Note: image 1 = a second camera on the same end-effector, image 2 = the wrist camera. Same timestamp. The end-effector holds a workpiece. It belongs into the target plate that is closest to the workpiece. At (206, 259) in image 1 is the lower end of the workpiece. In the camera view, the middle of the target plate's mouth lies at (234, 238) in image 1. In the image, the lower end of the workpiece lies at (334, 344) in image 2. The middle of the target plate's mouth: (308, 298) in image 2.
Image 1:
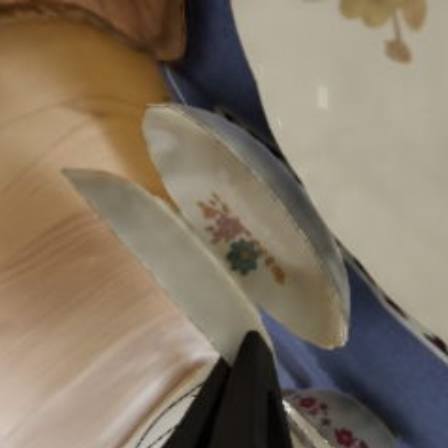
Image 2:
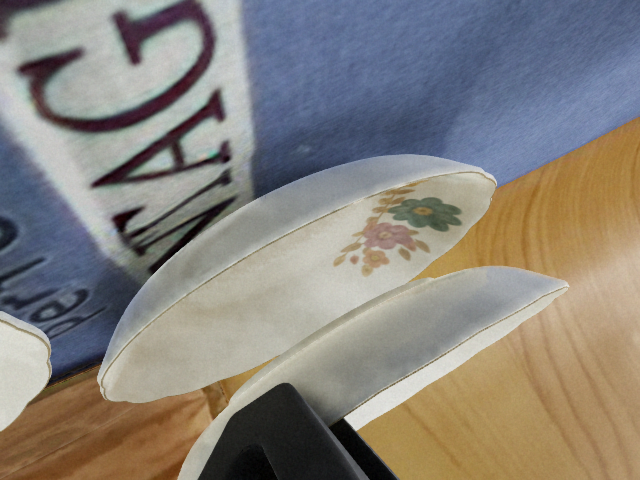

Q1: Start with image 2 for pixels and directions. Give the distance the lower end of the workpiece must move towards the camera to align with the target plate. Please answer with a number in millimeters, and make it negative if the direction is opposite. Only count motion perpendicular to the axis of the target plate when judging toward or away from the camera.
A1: 0.7
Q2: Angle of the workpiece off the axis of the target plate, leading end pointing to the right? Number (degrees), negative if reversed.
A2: -2.8
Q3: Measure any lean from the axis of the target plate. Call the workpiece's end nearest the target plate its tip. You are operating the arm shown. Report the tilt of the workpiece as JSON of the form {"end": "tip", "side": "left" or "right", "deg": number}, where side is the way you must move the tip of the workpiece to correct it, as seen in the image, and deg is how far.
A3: {"end": "tip", "side": "right", "deg": 2.8}
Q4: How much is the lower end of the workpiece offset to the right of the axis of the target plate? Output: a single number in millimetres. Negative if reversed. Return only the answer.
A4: 0.2
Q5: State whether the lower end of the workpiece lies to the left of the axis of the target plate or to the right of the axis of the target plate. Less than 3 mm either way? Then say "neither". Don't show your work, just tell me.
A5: neither
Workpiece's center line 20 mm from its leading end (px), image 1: (167, 293)
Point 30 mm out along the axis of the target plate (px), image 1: (175, 286)
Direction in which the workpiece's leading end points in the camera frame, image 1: [0.75, -0.65, 0.14]
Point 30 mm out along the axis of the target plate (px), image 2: (363, 399)
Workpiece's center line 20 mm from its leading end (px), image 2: (375, 412)
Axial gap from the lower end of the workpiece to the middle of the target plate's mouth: 14.0 mm
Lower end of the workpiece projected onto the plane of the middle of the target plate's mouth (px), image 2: (309, 298)
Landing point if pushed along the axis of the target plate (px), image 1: (233, 237)
